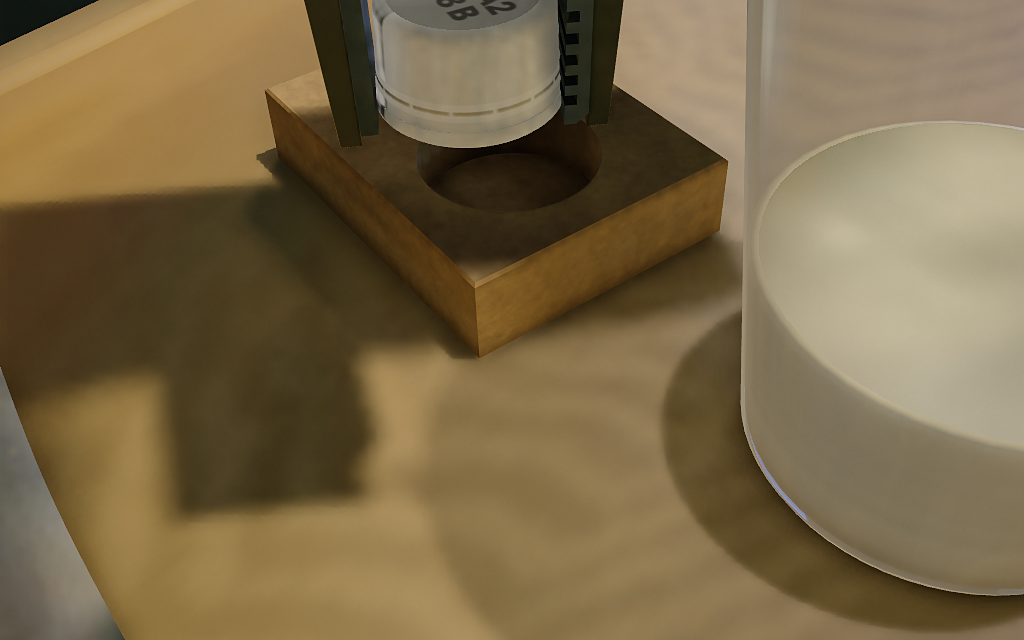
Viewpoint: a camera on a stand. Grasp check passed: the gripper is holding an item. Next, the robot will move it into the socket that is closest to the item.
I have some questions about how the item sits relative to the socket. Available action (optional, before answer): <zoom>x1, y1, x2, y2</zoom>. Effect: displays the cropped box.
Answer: <zoom>290, 0, 720, 430</zoom>
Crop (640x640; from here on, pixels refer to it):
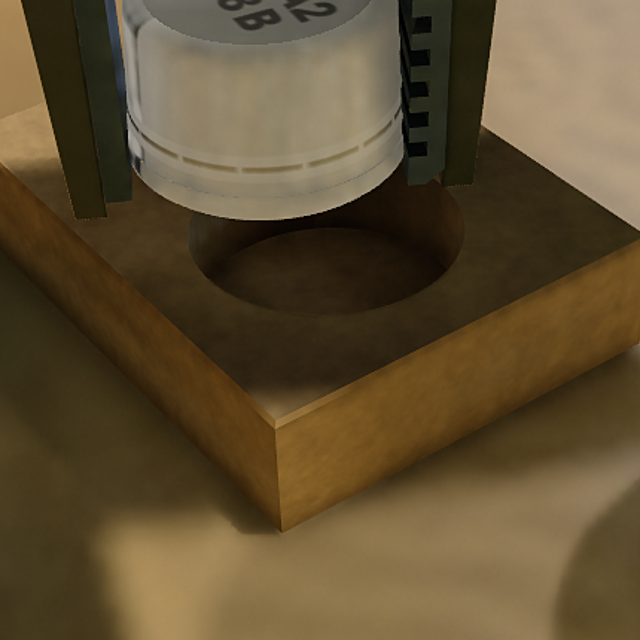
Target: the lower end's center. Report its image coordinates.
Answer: [268, 143]
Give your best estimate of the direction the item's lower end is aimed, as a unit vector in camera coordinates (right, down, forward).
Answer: [0.02, 0.72, 0.69]
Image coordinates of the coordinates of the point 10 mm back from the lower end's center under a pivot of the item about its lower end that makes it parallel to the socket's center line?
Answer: [263, 65]
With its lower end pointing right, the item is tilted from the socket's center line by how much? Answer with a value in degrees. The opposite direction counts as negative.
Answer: 0
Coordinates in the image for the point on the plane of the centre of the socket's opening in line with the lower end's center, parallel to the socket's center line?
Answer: [273, 229]
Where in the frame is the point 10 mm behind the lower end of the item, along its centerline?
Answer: [263, 65]
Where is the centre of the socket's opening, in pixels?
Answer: [326, 228]
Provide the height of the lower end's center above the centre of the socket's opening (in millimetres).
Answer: 11.9 mm
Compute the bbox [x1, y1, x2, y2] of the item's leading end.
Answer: [127, 70, 409, 226]
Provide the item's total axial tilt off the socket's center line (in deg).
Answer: 0 deg
